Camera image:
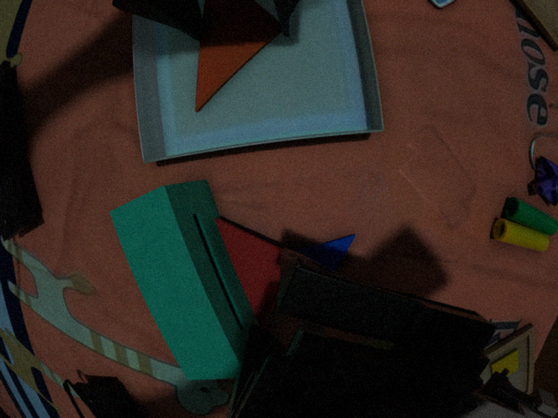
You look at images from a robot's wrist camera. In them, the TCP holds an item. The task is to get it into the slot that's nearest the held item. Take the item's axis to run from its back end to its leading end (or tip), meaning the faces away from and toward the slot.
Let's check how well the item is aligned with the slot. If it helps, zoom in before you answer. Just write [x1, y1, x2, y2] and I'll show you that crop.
[100, 140, 340, 380]
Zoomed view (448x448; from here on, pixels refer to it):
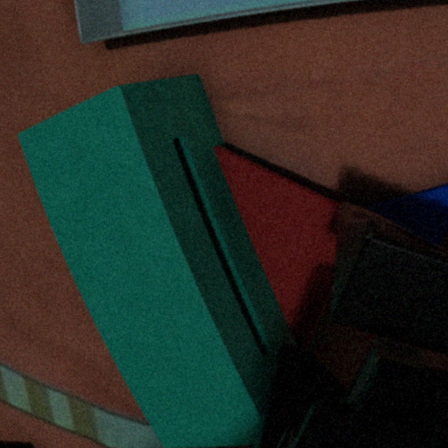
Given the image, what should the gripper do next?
Tilt the item's back end 4 degrees down in the image and 7 degrees away from the camera, pivoting on its leading end. Twist it 7 degrees counterclockwise, as seen from its back end. Move the item 2 mm up in the image and 12 mm toward the camera. Then push it straight in.
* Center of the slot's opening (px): (223, 254)
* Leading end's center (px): (258, 252)
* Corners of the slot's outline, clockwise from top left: (172, 139), (183, 135), (272, 352), (266, 364)
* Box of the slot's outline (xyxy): [172, 135, 272, 364]
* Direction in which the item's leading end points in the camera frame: [-0.87, 0.38, 0.32]
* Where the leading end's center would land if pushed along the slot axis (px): (239, 256)
